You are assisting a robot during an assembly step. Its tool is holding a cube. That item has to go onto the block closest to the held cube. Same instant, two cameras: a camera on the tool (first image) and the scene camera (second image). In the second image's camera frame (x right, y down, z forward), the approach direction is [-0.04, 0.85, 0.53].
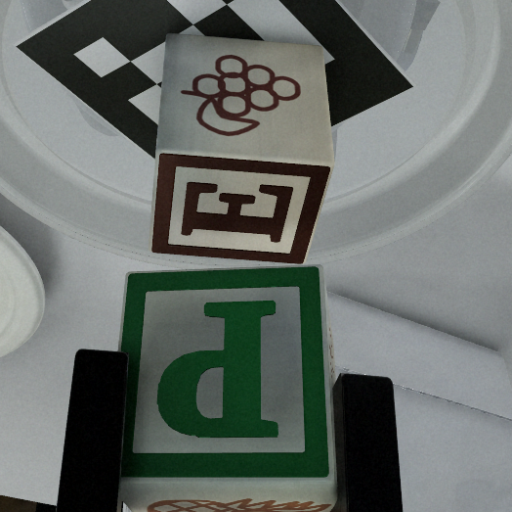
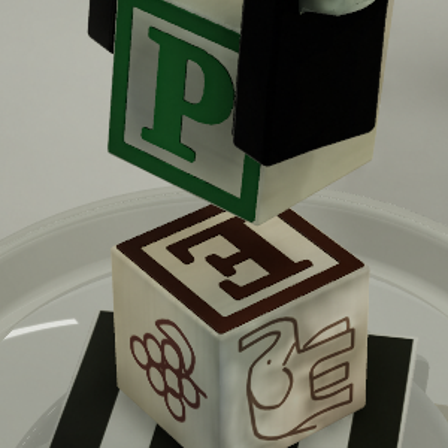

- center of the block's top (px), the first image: [235, 213]
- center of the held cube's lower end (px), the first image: [235, 308]
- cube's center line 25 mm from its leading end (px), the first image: [232, 476]
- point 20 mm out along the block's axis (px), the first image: [235, 317]
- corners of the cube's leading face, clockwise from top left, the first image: [124, 269], [323, 261], [333, 342], [163, 346]
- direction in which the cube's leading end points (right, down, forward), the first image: [0.05, -0.76, 0.64]
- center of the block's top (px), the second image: [239, 254]
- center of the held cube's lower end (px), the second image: [241, 157]
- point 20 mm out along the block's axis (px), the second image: [239, 148]
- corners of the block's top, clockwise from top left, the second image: [107, 244], [258, 179], [373, 264], [219, 338]
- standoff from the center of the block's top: 18.2 mm
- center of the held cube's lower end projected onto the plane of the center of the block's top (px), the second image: [241, 253]
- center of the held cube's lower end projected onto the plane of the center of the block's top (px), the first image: [235, 214]
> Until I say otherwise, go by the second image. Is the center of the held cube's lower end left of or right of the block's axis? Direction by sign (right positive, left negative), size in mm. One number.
0.3
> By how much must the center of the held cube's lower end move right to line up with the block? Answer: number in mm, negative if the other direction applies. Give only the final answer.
-0.3
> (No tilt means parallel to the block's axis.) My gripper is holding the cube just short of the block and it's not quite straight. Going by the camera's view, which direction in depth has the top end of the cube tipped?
Away from the camera
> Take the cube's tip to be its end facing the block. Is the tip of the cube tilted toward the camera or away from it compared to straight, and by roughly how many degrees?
Toward the camera, 4°
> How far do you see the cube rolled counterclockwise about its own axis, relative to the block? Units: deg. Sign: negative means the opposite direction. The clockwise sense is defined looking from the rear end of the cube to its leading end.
14
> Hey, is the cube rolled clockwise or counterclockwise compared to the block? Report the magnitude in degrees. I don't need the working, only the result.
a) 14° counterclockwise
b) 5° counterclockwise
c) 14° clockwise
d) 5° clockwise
a
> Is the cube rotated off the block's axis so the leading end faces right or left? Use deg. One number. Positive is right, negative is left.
-5
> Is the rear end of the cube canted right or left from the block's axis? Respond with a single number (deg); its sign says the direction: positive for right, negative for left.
5
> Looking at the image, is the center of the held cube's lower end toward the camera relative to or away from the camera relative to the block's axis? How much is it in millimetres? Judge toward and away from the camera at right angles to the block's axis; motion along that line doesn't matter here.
away, 0.3 mm
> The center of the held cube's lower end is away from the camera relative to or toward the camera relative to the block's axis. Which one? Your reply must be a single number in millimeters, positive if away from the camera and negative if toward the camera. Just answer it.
0.3
